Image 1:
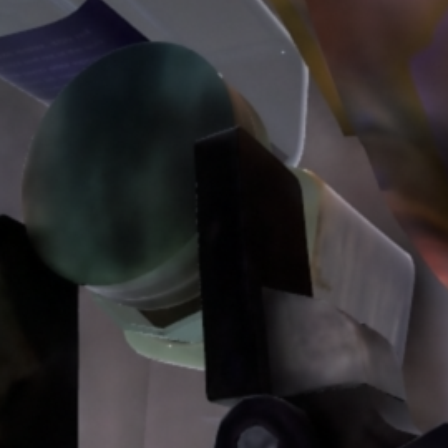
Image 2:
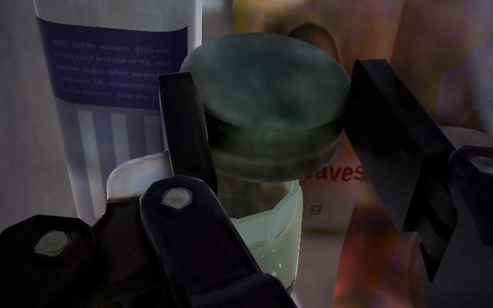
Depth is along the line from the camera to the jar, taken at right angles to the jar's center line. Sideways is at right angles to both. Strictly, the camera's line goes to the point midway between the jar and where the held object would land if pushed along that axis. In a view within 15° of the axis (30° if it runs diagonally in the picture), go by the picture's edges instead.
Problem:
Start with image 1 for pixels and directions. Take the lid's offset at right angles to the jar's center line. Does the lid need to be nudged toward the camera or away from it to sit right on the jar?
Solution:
Away from it
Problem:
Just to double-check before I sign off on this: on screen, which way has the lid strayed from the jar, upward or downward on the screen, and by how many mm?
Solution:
Upward, 8.7 mm
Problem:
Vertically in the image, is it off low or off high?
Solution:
High
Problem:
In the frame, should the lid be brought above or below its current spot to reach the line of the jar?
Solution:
Below
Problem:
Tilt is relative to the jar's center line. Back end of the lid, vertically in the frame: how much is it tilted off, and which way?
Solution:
3.4°, up
